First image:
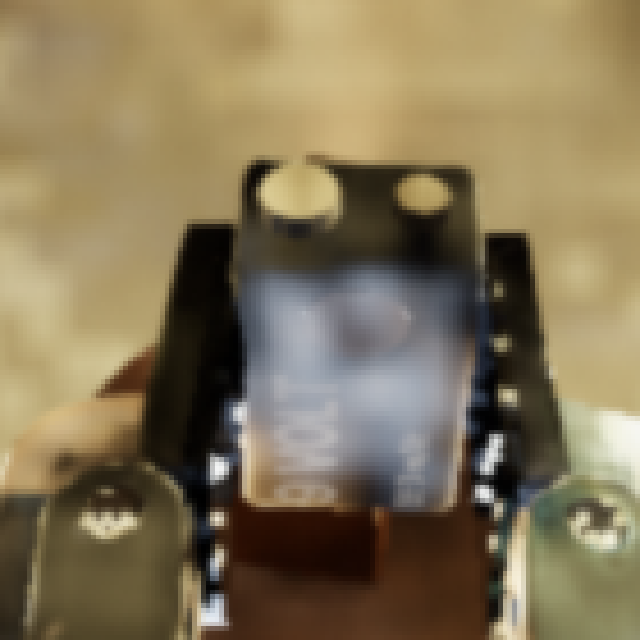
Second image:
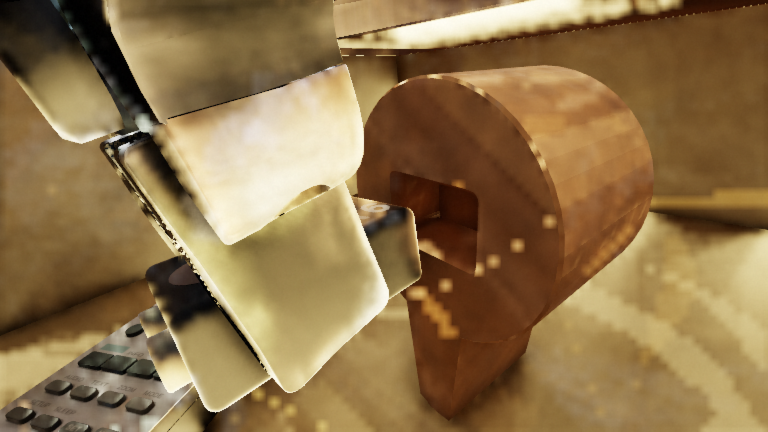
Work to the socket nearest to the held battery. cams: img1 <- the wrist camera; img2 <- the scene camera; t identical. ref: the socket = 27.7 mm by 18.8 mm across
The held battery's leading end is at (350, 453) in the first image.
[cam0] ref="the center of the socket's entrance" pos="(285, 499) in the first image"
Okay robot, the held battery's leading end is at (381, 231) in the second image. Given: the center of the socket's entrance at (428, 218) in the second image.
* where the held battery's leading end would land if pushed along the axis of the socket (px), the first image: (343, 487)
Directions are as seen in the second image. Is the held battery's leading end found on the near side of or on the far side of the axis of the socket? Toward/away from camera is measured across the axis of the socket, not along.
far side
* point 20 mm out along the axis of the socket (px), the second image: (356, 247)
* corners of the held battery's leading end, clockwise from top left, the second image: (343, 192), (416, 206), (426, 278), (355, 250)
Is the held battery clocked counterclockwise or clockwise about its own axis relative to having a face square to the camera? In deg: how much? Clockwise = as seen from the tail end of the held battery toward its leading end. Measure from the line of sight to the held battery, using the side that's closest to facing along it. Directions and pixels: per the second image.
28° clockwise
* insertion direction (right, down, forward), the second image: [0.79, -0.29, 0.54]
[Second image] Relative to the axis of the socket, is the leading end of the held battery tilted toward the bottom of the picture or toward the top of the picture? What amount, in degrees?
4° up
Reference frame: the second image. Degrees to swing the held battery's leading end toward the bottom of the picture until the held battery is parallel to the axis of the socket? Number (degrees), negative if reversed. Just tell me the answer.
4
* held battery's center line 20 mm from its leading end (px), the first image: (354, 357)
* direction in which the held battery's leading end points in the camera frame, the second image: [0.73, -0.34, 0.59]
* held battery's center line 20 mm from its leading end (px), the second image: (308, 268)
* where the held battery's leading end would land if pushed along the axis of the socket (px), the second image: (408, 221)
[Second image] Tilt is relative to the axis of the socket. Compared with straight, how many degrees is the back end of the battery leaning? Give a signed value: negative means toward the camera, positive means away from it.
-3°
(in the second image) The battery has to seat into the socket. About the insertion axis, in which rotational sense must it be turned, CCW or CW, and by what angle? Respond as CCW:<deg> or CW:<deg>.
CW:5
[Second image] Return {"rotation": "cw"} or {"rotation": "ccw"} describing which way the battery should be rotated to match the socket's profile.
{"rotation": "cw"}
